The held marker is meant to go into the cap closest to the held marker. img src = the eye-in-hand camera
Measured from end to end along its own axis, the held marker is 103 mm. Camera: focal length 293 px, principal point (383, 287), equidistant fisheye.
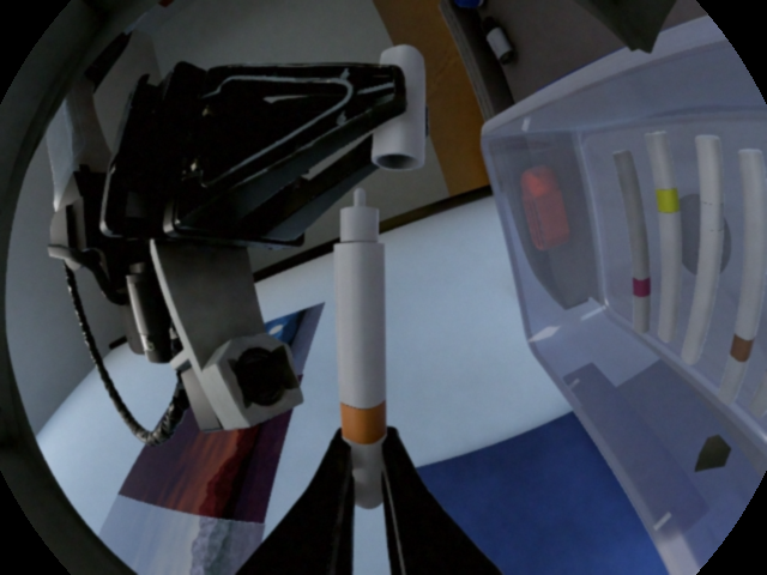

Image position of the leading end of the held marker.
(359, 188)

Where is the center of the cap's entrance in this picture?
(397, 162)

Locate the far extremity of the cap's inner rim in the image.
(396, 169)

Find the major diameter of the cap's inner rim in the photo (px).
43 px

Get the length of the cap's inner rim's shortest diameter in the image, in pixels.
15 px

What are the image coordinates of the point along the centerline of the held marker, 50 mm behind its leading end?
(362, 366)

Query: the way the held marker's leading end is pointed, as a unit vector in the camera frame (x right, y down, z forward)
[-0.01, -1.00, -0.08]

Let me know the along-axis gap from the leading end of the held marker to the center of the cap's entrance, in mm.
5.8 mm

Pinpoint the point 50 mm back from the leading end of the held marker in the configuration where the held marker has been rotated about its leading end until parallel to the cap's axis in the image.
(350, 367)

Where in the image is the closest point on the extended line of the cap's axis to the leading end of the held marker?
(396, 183)

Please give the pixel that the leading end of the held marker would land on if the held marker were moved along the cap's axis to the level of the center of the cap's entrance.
(361, 168)

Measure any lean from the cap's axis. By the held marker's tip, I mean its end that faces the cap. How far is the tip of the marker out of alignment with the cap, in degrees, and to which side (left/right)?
3.8 degrees, left

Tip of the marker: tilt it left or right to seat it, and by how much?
Right by 3.8°

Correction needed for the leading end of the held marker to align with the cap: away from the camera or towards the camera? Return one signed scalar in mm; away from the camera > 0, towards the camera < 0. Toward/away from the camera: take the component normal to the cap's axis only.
-6.7

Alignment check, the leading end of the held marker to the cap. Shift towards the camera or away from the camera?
towards

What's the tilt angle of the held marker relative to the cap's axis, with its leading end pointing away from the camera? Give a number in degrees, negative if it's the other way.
-1.0
